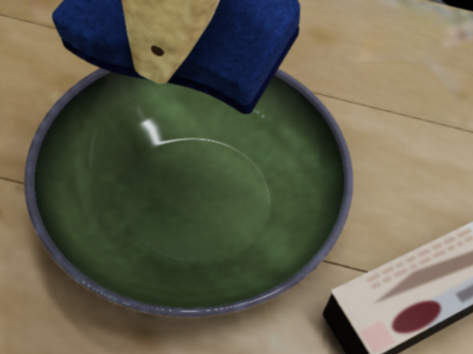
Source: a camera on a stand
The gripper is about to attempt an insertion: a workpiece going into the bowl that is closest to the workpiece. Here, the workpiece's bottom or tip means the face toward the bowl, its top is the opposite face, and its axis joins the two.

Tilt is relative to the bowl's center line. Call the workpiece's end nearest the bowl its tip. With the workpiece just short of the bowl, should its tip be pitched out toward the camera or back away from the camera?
Out toward the camera
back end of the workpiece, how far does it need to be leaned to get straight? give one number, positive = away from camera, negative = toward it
+3°
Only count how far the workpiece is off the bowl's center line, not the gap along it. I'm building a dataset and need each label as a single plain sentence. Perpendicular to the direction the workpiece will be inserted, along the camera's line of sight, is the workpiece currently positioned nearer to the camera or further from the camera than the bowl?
It is positioned further from the camera.
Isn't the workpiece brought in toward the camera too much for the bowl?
No
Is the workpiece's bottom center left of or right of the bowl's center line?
left
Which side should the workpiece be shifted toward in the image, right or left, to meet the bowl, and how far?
Right, 4.6 mm
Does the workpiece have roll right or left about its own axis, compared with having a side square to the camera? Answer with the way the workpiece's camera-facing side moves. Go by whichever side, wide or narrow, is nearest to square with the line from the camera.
left
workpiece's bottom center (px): (182, 38)
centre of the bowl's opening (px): (194, 161)
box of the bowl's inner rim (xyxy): [31, 49, 346, 308]
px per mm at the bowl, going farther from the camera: 1.3
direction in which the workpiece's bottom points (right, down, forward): [-0.01, 0.47, 0.88]
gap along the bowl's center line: 82.5 mm
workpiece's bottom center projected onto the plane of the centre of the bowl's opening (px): (186, 132)
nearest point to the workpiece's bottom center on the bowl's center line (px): (192, 71)
